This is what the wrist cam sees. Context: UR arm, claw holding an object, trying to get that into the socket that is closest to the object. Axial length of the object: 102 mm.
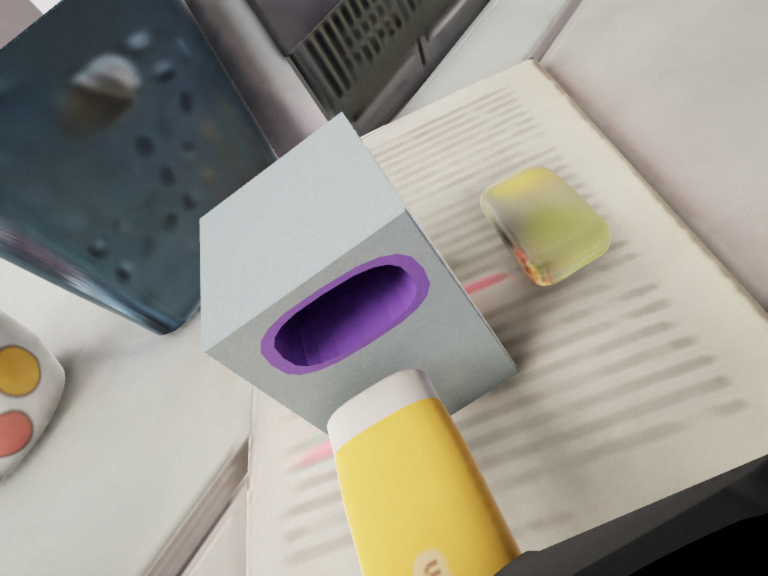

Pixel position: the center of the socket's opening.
(346, 318)
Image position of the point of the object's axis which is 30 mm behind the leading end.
(425, 526)
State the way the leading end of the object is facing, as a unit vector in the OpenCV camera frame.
[-0.31, -0.64, 0.70]
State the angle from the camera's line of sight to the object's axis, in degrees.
57 deg
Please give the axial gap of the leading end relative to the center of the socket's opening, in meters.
0.0076 m
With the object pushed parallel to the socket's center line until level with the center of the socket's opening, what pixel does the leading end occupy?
(367, 373)
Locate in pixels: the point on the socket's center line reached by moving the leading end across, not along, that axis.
(354, 342)
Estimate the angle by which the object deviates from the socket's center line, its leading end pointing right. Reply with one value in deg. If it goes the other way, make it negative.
-1
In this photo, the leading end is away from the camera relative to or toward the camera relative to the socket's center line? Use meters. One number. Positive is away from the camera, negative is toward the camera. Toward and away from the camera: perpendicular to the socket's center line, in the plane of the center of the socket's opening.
0.0193
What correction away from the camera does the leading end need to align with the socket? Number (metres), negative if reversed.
-0.0193
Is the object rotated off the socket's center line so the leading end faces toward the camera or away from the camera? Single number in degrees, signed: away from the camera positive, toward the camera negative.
-4
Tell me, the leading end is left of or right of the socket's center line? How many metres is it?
right, 0.0004 m
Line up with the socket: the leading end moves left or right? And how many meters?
left, 0.0004 m
